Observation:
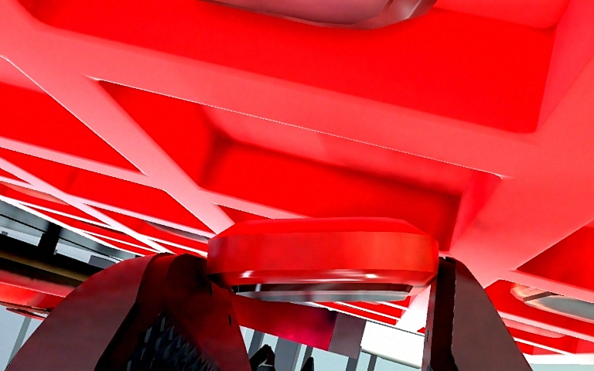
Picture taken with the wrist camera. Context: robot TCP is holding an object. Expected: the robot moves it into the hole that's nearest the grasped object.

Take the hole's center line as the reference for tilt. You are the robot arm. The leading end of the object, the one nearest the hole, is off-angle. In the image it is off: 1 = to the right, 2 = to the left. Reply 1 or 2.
2
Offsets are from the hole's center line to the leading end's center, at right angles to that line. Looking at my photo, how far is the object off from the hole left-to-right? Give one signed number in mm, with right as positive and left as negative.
+5.0 mm
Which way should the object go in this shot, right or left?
It should go left.
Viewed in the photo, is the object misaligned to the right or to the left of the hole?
Right
